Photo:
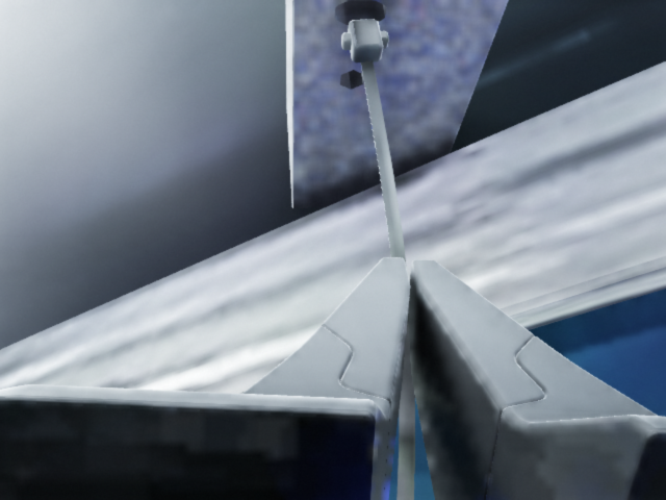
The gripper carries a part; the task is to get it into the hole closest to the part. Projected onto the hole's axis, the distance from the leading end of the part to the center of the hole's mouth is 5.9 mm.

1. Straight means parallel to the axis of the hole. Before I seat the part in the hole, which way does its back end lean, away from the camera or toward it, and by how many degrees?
Away from the camera, by 3 degrees.

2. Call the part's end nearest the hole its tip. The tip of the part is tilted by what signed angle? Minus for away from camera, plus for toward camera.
+3°

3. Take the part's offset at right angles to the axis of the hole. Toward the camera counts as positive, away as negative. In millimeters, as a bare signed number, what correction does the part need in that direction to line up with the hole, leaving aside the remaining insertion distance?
-1.5

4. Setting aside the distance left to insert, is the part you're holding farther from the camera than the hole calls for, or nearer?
Nearer

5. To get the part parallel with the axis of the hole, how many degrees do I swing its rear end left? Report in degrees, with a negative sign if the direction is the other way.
-1

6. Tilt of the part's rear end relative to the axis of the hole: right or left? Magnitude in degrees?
left, 1°
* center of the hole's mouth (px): (360, 13)
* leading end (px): (362, 25)
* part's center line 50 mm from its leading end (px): (384, 208)
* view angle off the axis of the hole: 41°
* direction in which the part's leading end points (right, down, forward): [-0.07, -0.90, 0.42]
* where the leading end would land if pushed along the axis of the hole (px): (359, 8)
